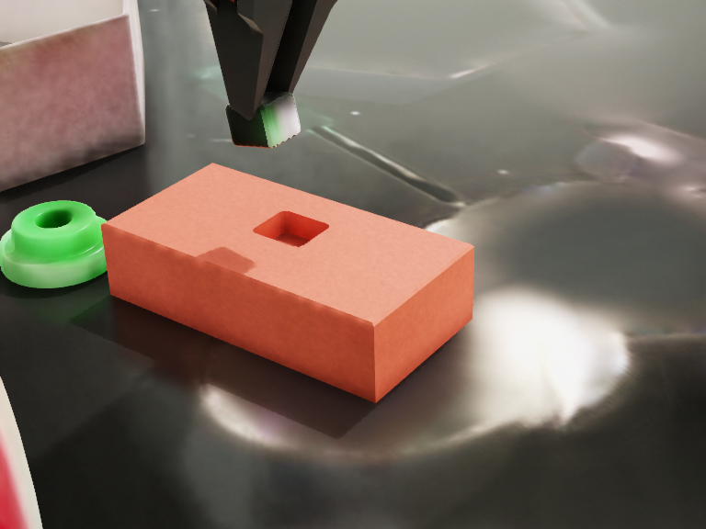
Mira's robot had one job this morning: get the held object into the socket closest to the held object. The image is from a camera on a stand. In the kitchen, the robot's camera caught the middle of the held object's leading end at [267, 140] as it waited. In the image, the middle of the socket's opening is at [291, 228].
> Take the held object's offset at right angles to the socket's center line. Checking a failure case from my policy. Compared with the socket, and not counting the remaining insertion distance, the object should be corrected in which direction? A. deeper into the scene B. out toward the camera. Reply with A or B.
A
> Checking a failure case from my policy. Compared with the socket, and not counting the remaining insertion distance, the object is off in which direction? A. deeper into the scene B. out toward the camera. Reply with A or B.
B
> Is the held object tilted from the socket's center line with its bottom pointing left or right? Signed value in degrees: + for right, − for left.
8
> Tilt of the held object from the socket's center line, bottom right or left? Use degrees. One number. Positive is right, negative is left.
8
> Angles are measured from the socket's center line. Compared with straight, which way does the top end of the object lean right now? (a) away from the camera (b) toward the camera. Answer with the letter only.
a
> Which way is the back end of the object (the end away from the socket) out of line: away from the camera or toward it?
Away from the camera
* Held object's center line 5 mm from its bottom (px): [263, 121]
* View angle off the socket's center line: 61°
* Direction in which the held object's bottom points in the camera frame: [0.18, 0.90, 0.39]
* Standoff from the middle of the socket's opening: 25.5 mm
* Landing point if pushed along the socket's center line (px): [273, 231]
